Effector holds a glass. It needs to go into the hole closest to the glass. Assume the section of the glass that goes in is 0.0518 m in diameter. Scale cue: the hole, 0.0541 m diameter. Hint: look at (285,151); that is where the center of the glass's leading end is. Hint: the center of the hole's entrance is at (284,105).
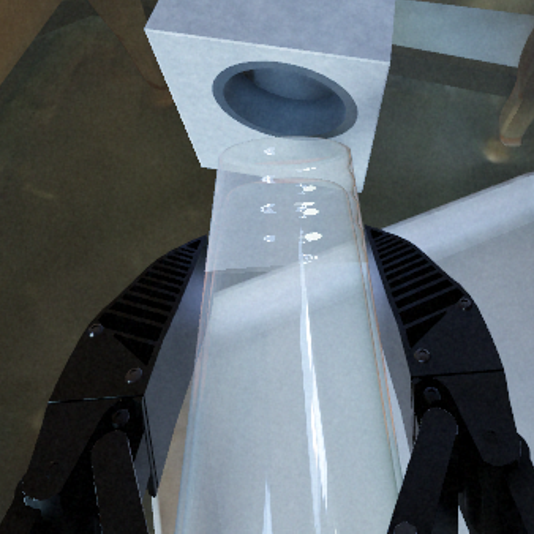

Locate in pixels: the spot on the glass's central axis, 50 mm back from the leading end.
(288,304)
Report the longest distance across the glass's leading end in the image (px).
131 px
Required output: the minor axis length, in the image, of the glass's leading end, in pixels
32 px
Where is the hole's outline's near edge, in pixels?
(291,71)
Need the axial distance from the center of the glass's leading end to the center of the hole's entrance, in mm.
27.1 mm
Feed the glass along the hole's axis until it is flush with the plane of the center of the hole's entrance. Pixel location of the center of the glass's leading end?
(298,91)
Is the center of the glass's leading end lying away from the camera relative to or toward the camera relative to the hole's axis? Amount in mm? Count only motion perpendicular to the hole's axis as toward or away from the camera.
toward, 13.7 mm
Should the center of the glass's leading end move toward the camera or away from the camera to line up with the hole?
away
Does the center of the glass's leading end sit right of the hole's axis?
yes
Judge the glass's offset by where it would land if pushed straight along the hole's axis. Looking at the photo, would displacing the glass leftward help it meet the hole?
Yes
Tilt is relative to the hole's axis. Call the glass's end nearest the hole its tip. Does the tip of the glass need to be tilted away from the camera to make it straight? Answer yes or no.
yes
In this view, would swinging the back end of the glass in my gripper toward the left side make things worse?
No
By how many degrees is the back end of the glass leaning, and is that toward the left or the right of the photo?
13.8°, toward the right.
